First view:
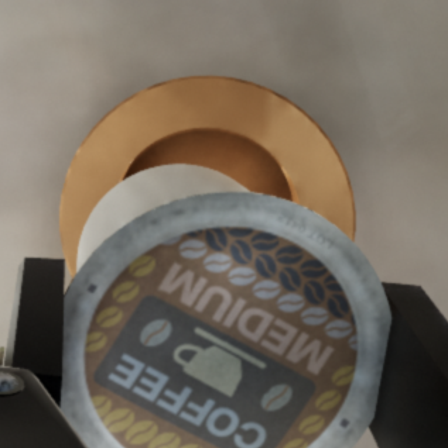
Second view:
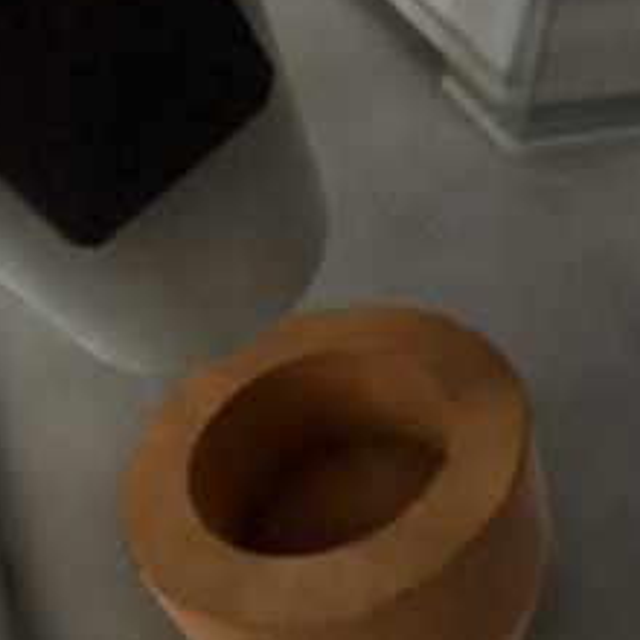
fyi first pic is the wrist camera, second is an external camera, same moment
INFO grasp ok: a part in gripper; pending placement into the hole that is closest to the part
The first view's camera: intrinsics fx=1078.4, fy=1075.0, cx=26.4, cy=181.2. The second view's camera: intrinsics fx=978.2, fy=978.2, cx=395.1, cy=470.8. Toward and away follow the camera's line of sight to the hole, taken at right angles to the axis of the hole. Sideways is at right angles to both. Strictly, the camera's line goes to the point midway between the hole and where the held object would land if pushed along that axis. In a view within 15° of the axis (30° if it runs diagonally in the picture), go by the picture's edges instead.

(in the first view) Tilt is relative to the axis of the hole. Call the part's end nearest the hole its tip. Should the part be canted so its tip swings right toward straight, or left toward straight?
Right
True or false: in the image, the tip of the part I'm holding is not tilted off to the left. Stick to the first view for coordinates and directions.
False
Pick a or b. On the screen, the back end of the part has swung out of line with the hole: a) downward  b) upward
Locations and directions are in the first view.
a
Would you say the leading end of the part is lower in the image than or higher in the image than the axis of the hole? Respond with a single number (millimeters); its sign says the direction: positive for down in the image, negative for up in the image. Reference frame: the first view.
2.5
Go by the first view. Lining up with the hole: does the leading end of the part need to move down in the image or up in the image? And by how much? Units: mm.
Up, 2.5 mm
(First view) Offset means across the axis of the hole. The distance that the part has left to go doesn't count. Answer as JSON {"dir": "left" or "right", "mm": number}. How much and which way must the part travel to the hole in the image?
{"dir": "right", "mm": 5.6}
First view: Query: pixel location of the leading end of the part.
x=174, y=257
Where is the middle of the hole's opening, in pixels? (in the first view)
x=204, y=222
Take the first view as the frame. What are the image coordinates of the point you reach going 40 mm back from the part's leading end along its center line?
x=216, y=344
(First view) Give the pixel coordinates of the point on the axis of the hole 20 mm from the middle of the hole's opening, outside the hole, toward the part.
x=204, y=234
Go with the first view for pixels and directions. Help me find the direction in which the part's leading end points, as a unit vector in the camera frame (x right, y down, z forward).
[-0.02, -0.26, 0.97]
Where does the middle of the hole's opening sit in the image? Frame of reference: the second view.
x=316, y=444
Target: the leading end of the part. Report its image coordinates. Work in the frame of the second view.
x=196, y=251
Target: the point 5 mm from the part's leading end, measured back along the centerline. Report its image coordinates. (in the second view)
x=178, y=226
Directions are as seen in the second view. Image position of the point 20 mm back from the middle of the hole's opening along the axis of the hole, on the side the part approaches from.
x=273, y=346
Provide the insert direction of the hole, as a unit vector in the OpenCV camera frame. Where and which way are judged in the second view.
[0.23, 0.64, 0.73]
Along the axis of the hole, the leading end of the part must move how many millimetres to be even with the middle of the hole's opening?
35.1 mm
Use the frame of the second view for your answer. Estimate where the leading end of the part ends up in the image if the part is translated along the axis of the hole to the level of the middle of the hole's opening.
x=284, y=435
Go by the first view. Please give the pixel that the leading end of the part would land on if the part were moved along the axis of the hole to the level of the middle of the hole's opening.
x=178, y=232
